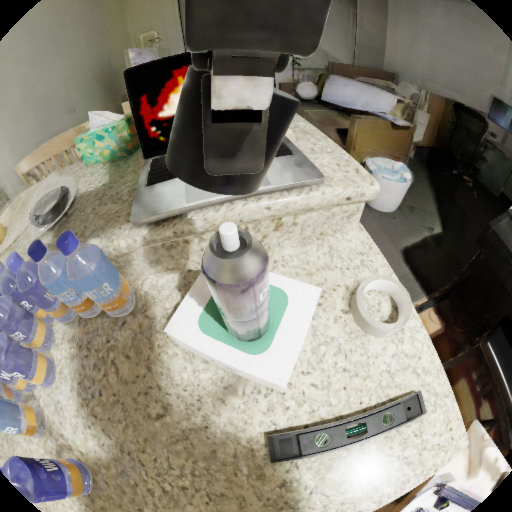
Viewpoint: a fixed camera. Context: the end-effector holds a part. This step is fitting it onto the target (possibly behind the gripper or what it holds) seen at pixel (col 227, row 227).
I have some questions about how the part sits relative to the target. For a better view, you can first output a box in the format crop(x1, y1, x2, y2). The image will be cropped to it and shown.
crop(110, 110, 270, 270)
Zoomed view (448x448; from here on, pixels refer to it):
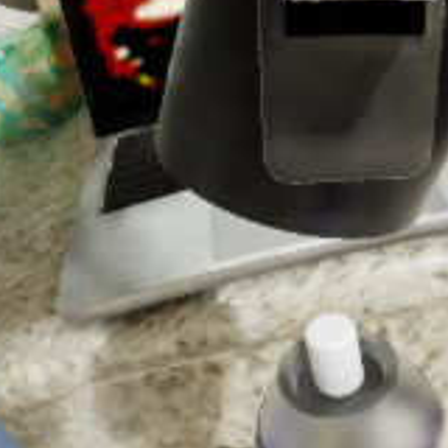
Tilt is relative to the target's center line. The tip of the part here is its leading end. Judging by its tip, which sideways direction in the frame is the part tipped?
Left
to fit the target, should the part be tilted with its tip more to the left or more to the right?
right
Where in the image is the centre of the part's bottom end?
(294, 158)
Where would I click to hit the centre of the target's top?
(328, 328)
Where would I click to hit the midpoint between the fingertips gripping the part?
(328, 108)
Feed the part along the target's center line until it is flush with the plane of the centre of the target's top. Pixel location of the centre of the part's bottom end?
(328, 329)
